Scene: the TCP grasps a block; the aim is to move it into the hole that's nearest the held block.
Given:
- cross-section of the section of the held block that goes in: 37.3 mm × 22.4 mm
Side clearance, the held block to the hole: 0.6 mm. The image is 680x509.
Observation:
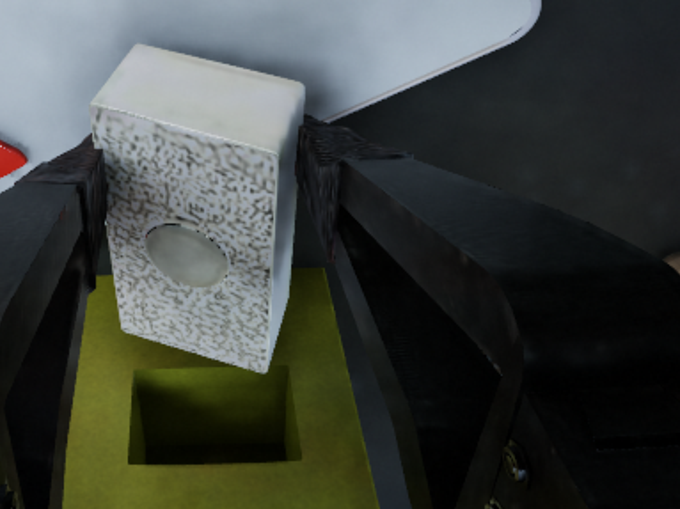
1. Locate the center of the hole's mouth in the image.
(212, 412)
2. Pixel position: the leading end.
(206, 315)
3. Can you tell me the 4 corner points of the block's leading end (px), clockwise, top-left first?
(154, 263), (288, 299), (267, 375), (121, 331)
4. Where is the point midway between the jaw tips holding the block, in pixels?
(198, 136)
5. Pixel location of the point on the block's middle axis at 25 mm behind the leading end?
(202, 247)
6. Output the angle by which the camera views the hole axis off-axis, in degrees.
31 degrees
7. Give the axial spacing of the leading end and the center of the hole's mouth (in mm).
10.3 mm
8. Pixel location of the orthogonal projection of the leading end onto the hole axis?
(210, 387)
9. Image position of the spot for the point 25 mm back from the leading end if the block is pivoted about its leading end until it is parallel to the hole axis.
(201, 245)
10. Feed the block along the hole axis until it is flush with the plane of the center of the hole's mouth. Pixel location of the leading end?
(207, 340)
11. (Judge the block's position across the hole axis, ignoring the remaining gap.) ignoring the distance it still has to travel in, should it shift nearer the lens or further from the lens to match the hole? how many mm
nearer the lens, 19.5 mm
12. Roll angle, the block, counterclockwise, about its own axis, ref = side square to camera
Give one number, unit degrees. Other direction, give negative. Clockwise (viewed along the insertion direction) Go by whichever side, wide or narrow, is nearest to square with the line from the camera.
-21
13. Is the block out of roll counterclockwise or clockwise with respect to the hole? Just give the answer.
clockwise
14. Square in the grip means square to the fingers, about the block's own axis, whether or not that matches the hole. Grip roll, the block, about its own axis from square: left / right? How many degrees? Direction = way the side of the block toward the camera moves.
left, 23 degrees
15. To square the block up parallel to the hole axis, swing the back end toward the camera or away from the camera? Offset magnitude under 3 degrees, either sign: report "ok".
ok
